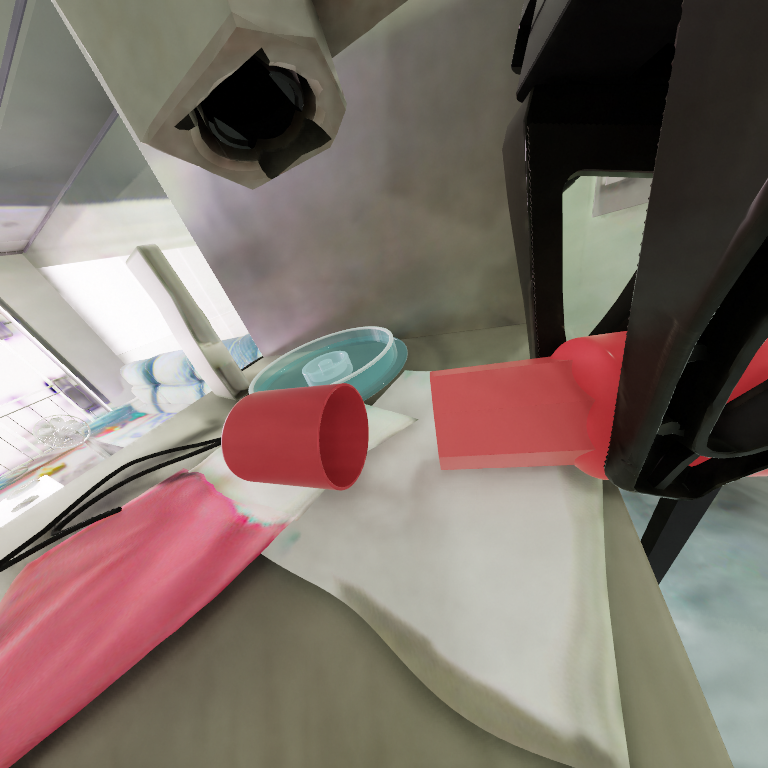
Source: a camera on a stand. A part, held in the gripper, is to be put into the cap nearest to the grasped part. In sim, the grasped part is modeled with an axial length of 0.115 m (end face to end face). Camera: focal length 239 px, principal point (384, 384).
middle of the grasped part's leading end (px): (434, 418)
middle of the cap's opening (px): (348, 434)
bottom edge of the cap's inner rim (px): (347, 486)
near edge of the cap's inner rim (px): (319, 436)
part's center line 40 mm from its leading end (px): (592, 405)
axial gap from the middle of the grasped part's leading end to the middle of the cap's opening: 28.4 mm
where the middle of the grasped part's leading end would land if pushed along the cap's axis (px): (348, 420)
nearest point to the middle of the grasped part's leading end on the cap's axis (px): (435, 434)
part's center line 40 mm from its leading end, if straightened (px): (606, 414)

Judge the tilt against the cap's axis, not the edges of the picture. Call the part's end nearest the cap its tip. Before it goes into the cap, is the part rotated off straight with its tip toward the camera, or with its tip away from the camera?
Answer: It's rotated with its tip toward the camera.

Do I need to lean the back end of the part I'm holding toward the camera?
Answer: Yes.

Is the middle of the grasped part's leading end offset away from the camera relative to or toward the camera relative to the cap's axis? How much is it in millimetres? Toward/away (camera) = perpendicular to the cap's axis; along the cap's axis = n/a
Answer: 0.0 mm

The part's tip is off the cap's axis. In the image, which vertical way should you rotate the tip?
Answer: Up
